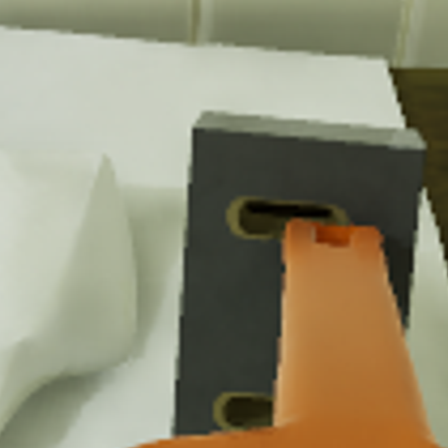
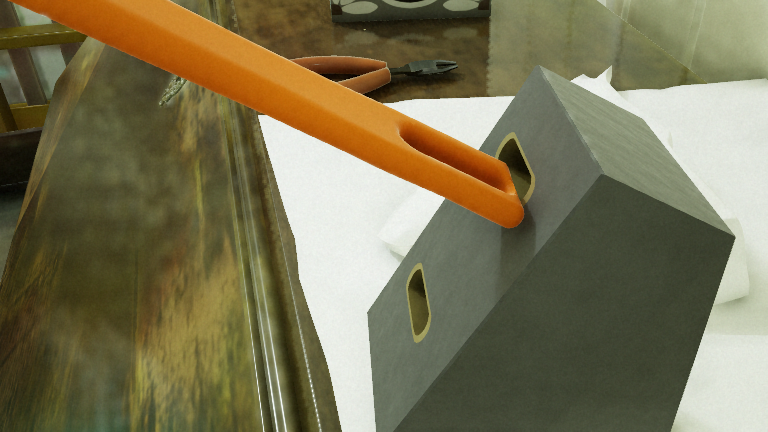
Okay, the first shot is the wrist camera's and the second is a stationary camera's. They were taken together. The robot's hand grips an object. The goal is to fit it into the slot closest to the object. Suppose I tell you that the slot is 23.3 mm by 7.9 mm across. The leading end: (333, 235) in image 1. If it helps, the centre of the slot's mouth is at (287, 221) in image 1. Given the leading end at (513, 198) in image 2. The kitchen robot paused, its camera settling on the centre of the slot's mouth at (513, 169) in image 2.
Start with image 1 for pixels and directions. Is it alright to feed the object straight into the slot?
Not yet. Move the object 10.4 mm left and 3.1 mm up in the image. Then slide it straight in.
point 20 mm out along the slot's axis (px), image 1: (286, 237)
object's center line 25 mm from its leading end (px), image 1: (334, 255)
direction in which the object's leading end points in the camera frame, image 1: [-0.03, -0.24, 0.97]
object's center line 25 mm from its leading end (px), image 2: (420, 156)
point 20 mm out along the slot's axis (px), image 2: (443, 138)
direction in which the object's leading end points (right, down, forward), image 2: [0.87, 0.36, 0.33]
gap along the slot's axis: 1.6 mm
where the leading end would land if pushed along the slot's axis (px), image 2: (518, 201)
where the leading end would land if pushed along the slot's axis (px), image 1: (333, 234)
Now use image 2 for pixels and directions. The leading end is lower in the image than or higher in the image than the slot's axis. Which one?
lower
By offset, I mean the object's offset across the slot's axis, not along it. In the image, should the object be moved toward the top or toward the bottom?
Top
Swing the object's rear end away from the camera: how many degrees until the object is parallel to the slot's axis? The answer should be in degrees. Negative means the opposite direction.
0
